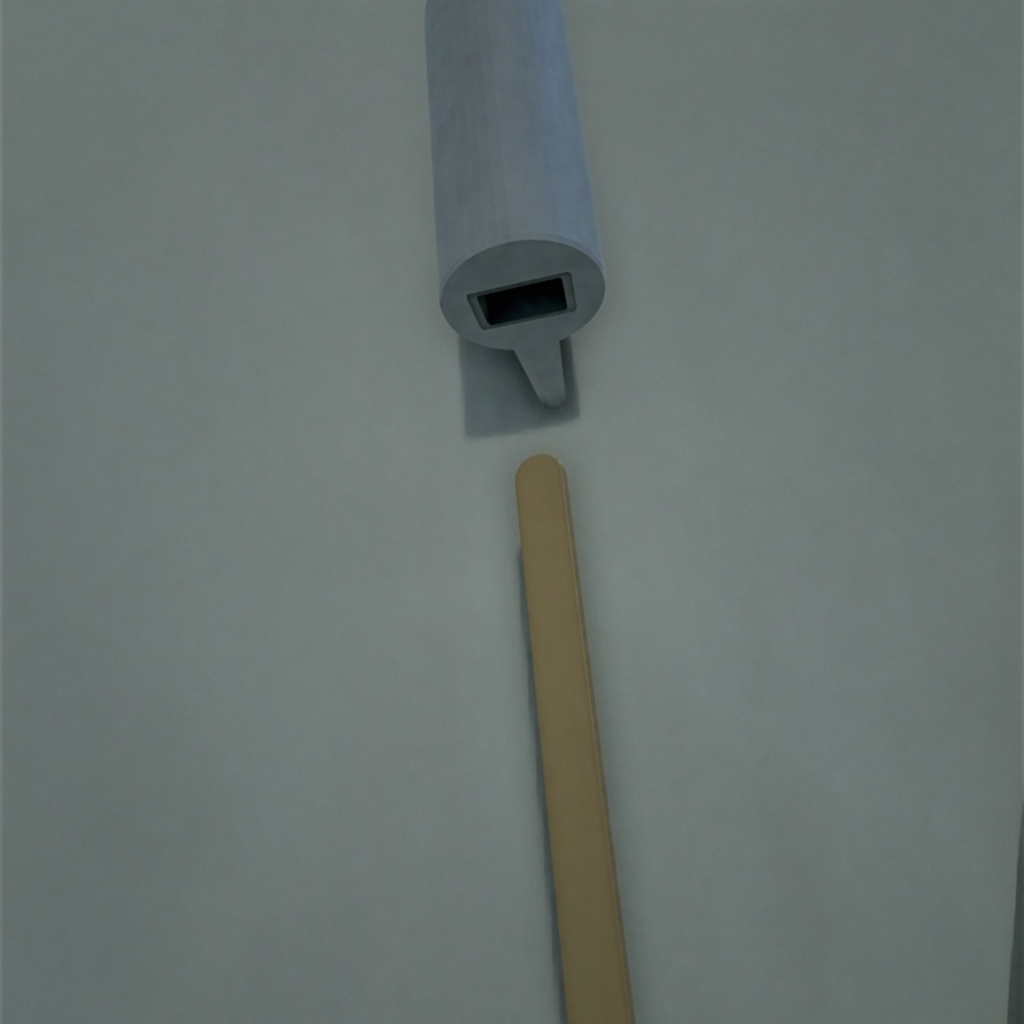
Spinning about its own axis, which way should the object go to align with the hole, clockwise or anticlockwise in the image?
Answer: It should go clockwise.
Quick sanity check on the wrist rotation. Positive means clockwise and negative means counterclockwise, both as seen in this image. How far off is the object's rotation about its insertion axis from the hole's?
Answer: -13°
